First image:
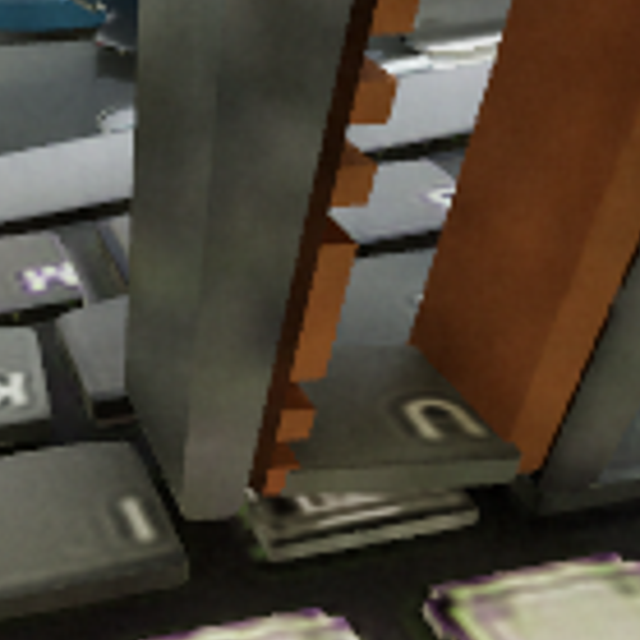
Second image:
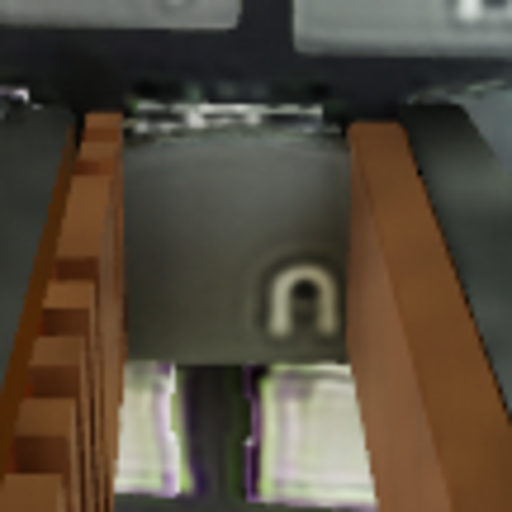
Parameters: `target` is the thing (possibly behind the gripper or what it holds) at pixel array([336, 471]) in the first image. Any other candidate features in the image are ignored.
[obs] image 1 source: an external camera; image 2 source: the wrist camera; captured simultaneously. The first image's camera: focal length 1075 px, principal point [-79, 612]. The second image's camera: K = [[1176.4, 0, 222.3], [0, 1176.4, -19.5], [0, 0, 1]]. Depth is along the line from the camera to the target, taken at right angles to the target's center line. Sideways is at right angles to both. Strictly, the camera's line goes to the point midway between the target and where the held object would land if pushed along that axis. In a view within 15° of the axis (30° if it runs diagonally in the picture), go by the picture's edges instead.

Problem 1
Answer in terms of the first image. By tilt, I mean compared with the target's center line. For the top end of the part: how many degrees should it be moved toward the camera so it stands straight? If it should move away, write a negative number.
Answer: +4.7°

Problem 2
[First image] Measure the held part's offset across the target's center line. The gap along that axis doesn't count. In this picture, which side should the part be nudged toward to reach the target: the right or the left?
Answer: It should be nudged toward the left.

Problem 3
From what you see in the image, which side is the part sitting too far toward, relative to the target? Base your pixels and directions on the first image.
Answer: The right

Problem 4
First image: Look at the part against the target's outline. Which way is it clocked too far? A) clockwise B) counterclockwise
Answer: A

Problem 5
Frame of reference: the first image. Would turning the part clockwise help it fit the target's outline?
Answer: No.

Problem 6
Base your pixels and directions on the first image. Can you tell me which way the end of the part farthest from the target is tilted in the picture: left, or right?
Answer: Right

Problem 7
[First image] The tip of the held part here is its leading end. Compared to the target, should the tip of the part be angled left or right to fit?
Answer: Right.

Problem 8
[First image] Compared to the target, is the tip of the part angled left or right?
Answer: Left.
